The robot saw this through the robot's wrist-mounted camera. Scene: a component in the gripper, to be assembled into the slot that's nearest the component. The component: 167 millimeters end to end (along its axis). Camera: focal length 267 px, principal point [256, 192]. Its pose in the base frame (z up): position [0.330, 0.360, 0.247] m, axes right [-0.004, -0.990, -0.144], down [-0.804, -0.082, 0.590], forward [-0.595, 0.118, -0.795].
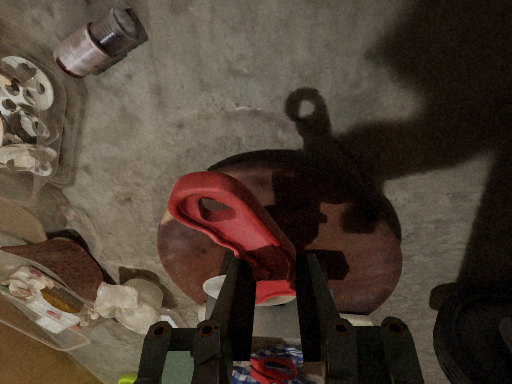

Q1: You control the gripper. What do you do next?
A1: Tilt the component's tail end 15 deg toward the bottom of the picture, pivoting on its leading end. Move the component 1.2 mm left and 1.6 mm toward the top of the picture. Then slide it straight in.
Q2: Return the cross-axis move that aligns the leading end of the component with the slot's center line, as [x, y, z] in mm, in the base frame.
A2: [0.8, 1.4, -1.3]
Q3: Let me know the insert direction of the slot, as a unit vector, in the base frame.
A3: [-0.86, 0.00, -0.51]
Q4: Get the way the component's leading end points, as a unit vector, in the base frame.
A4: [-0.96, -0.03, -0.28]
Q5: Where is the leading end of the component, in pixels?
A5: [253, 305]
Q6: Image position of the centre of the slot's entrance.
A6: [252, 303]
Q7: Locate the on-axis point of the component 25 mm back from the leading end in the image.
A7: [250, 296]
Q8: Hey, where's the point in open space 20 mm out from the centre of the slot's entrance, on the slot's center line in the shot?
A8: [250, 303]
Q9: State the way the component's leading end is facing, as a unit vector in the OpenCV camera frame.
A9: [0.08, 0.61, 0.79]
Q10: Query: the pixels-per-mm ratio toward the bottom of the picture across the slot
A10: 1.2
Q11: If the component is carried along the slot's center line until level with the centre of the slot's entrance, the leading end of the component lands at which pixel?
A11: [253, 305]
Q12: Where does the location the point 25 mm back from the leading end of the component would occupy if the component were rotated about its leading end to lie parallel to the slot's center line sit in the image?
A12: [250, 305]
